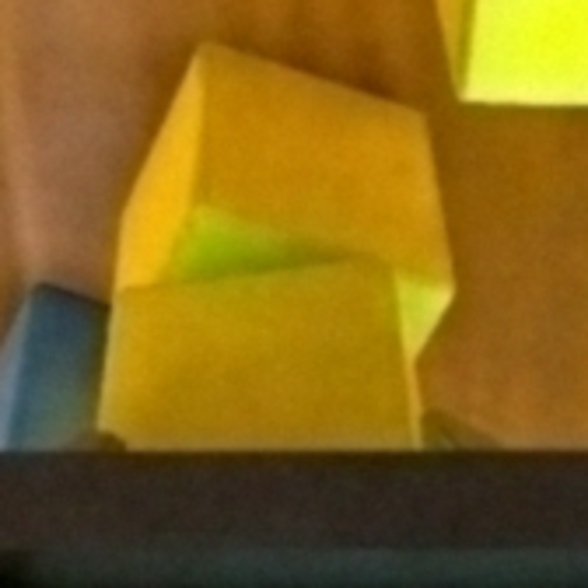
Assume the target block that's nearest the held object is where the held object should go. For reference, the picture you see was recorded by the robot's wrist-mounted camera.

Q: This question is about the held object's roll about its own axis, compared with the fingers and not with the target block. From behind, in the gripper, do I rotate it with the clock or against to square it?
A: with
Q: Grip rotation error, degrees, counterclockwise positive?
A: +9°
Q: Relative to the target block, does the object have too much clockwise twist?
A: No.
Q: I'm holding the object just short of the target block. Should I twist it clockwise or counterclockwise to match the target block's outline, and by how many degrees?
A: Clockwise, 31 degrees.
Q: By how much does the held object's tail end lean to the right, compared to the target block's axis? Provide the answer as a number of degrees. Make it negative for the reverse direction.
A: -1
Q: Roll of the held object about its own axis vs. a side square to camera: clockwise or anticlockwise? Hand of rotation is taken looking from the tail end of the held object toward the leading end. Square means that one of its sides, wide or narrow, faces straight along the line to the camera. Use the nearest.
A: anticlockwise
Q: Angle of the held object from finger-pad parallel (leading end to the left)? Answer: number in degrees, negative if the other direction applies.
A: 0
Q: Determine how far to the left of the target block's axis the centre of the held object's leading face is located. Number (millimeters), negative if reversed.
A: -0.2
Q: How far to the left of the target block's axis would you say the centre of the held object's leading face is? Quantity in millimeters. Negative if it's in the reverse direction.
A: -0.2
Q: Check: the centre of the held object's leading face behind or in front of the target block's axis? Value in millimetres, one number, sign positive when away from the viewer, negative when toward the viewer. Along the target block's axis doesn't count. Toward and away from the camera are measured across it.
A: 2.6
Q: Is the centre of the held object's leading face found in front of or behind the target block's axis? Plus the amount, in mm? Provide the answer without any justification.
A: 2.6 mm behind
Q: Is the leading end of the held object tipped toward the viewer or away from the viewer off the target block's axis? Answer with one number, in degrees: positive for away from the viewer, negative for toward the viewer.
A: -1
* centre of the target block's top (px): (275, 348)
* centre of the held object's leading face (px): (277, 375)
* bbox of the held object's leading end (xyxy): [113, 250, 431, 489]
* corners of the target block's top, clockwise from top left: (193, 205), (462, 289), (349, 478), (96, 406)
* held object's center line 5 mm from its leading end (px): (278, 415)
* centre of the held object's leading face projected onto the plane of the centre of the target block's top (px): (277, 367)
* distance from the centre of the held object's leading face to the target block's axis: 2.6 mm
